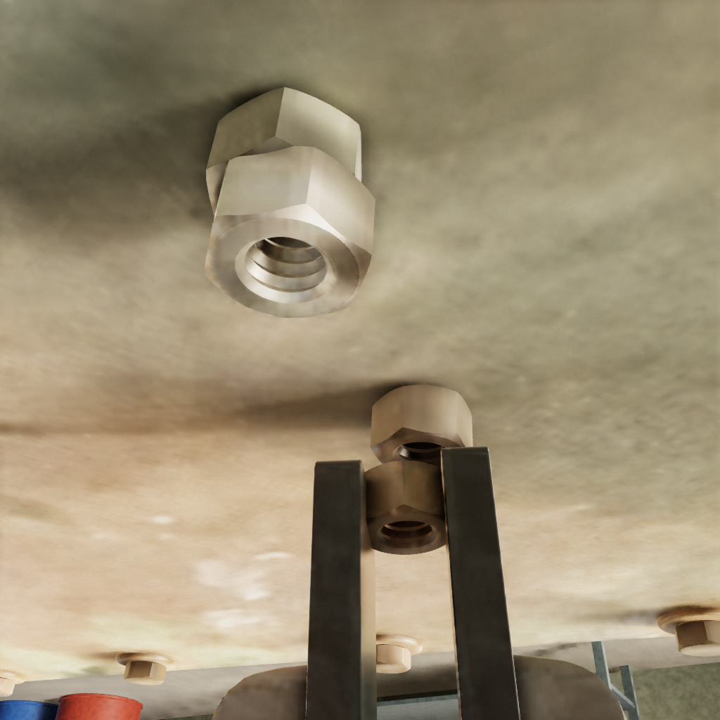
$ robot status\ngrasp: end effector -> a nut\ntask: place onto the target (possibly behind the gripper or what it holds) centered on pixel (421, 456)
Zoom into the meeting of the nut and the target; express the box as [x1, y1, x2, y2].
[280, 360, 550, 630]
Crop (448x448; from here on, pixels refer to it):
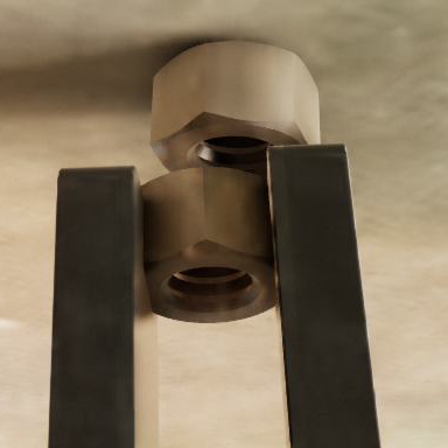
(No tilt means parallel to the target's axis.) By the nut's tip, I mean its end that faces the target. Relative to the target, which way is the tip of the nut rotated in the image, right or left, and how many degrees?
Left, 3.5 degrees
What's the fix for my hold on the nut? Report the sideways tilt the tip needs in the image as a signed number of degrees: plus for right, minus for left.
3.5°
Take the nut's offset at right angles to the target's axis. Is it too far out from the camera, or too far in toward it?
Too far out from the camera, 3 mm.
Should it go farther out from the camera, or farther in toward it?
Farther in toward the camera, 3 mm.
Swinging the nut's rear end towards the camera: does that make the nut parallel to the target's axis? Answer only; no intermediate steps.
No
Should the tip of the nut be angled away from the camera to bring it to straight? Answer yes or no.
no
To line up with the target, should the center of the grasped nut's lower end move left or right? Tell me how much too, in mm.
3 mm right
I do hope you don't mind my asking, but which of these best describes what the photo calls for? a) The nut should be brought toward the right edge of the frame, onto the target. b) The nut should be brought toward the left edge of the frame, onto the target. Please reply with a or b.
a
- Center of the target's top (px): x=235, y=159
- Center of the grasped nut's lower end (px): x=206, y=205
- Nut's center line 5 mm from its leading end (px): x=208, y=252
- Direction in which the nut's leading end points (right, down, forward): [0.00, -0.77, 0.64]
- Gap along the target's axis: 3 mm
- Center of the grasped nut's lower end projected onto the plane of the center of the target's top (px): x=207, y=175
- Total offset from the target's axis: 4 mm
